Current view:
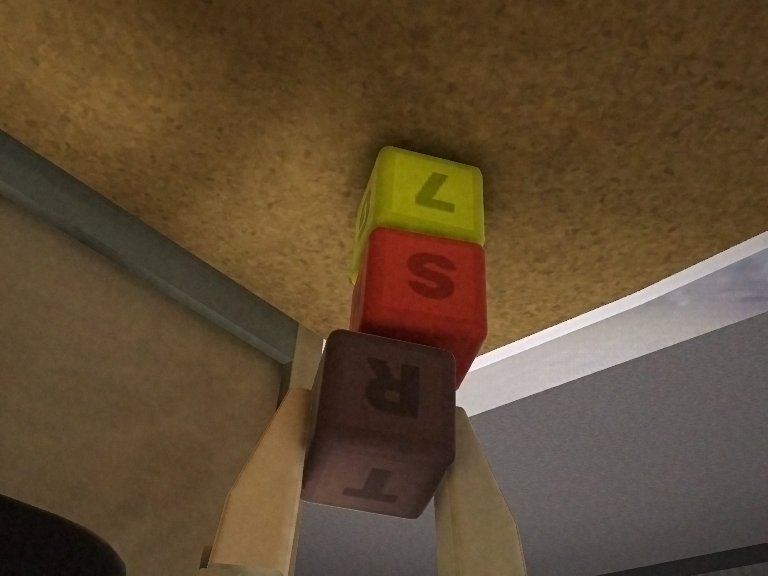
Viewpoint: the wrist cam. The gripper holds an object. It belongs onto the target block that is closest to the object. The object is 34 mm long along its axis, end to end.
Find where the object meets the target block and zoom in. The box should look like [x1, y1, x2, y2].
[240, 236, 580, 576]
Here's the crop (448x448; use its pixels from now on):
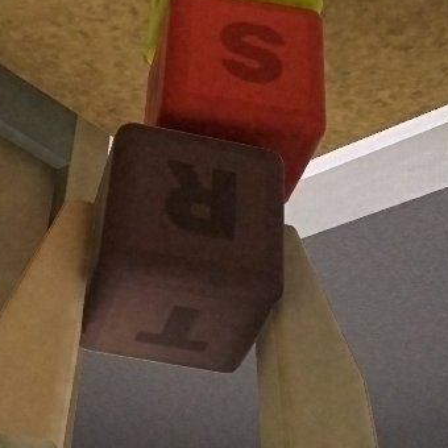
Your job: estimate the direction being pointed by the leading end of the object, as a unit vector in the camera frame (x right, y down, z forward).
[0.06, -0.73, 0.68]
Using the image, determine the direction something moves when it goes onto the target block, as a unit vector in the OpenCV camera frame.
[0.05, -0.79, 0.61]
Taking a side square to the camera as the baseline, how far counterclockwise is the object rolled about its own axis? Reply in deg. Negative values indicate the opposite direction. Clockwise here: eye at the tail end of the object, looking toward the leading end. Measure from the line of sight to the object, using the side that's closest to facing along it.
-11
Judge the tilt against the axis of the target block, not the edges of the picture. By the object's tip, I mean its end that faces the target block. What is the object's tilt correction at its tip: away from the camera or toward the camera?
The tip needs 5° toward the camera.
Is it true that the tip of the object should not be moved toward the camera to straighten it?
No
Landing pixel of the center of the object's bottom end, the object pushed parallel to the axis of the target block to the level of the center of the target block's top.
(185, 162)
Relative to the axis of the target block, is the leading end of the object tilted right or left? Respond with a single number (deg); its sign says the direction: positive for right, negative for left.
1
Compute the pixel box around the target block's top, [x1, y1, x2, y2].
[141, 110, 324, 213]
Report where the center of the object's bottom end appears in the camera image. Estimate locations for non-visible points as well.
(184, 178)
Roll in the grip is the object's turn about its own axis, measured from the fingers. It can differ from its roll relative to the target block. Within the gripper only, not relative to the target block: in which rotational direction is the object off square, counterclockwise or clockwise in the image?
Clockwise
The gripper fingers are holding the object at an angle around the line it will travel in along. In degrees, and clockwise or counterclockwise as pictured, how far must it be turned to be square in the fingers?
7 degrees, counterclockwise
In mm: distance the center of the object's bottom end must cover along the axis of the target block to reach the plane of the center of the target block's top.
4.1 mm
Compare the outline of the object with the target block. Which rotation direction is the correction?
Counterclockwise
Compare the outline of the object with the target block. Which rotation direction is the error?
Clockwise
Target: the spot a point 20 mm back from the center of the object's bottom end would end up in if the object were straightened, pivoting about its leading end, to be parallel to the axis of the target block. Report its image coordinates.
(179, 265)
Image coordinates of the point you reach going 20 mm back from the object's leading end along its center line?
(178, 261)
